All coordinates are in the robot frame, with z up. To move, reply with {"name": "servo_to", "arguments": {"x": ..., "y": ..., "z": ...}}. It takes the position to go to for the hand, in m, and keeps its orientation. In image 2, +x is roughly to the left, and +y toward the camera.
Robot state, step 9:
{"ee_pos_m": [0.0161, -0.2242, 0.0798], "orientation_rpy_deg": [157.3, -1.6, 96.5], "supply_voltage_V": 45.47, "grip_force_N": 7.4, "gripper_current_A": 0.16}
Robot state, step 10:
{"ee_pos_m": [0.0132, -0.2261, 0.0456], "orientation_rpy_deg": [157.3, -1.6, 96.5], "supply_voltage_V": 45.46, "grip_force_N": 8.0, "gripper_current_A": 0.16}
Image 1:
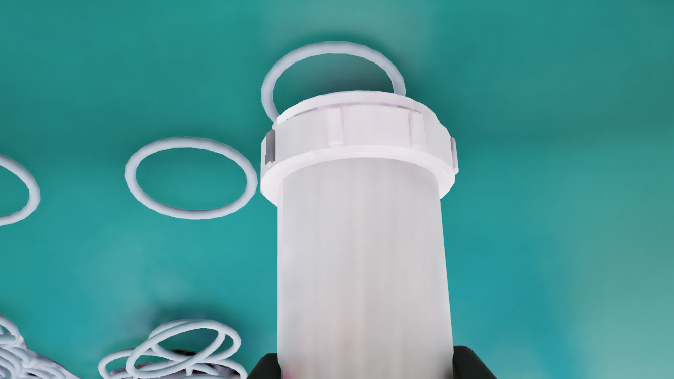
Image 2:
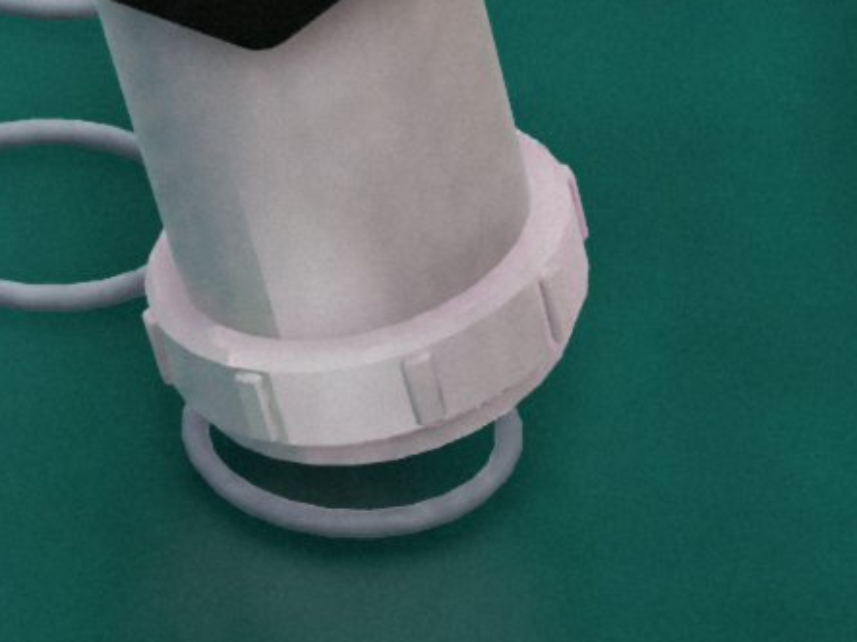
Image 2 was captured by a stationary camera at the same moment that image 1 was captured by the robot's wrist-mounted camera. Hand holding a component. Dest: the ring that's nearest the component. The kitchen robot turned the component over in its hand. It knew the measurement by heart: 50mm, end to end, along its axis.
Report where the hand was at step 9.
[0.0161, -0.2242, 0.0798]

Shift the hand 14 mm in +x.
{"name": "servo_to", "arguments": {"x": 0.0272, "y": -0.2261, "z": 0.0456}}

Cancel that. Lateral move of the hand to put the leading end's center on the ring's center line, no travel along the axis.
{"name": "servo_to", "arguments": {"x": 0.0155, "y": -0.2292, "z": 0.0456}}
